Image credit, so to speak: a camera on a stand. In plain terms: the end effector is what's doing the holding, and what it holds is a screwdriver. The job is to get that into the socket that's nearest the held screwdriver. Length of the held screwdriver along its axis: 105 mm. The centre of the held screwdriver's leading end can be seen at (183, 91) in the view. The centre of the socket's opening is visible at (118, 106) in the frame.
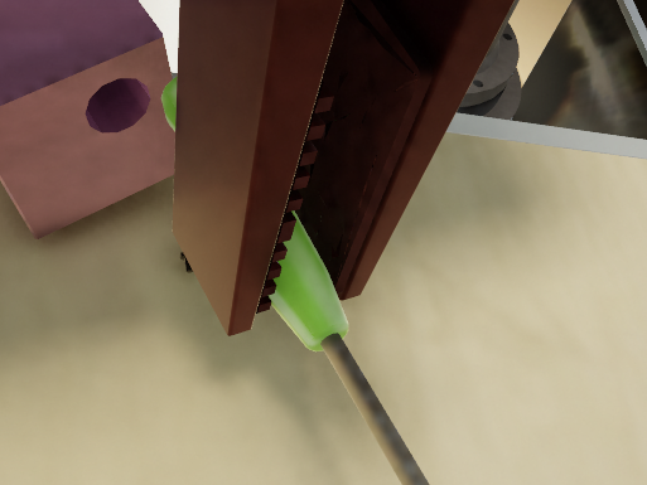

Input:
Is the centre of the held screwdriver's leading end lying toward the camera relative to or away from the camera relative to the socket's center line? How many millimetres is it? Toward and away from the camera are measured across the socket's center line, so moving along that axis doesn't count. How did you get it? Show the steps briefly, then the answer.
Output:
Leading end at (183, 91), socket at (118, 106)
Gap along the axis ≈ 7.4 mm
Pushed straight in, it lands at (165, 65)
Its miss has a component of 7.4 px toward the camera
Scale that way ≈ 3.94 px/mm
Offset = 7.4 / 3.94 = 1.9 mm
=> toward, 1.9 mm

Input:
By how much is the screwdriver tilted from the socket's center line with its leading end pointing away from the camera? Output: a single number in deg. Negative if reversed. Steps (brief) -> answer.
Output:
Leading end at (183, 91)
50 mm back along its center line: (310, 308)
If it were straight, that would be at (335, 302)
The difference has a component of 8.2 px toward the camera
At about 2.51 px/mm, that's 8.2 / 2.51 = 3.3 mm
Its back end leans asin(3.3 / 50) = 4° that way, so its leading end points away from the camera
=> +4

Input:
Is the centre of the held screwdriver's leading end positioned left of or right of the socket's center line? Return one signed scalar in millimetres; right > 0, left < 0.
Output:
+11.2

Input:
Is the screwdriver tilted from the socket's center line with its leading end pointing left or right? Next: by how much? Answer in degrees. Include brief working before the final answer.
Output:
Leading end at (183, 91)
50 mm back along its center line: (310, 308)
If it were straight, that would be at (335, 302)
The difference has a component of 24.3 px left
At about 6.63 px/mm, that's 24.3 / 6.63 = 3.7 mm
Its back end leans asin(3.7 / 50) = 4° that way, so its leading end points right
=> right, 4°

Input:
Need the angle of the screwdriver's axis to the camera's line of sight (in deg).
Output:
45°

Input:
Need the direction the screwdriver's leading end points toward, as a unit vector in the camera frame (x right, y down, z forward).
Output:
[-0.45, -0.77, 0.45]
